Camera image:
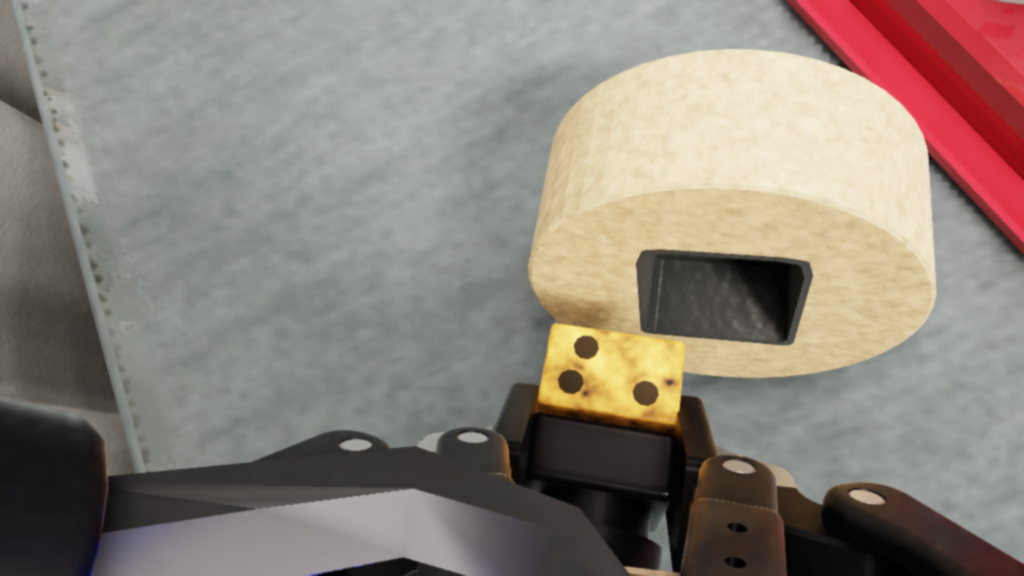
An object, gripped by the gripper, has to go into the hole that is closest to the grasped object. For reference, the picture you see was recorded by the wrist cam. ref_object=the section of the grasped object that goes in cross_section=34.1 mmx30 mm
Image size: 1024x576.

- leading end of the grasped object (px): [613, 361]
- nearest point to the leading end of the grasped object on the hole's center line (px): [713, 376]

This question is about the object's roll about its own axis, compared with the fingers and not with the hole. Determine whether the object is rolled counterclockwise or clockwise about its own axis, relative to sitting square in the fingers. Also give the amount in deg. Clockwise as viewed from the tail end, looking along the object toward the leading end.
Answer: 0.4° clockwise

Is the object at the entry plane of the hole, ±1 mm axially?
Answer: no

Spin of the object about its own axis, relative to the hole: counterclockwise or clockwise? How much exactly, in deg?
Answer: 6.9° clockwise

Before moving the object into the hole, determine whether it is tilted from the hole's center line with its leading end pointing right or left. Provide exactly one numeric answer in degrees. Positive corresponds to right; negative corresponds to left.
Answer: 0.2
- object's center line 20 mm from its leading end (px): [601, 447]
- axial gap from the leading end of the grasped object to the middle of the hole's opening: 19 mm
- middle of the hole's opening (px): [719, 300]

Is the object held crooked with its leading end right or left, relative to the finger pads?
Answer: right
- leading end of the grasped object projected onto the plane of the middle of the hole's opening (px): [623, 287]
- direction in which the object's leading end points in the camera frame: [0.18, -0.87, 0.46]
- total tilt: 0.3°
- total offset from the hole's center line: 22 mm
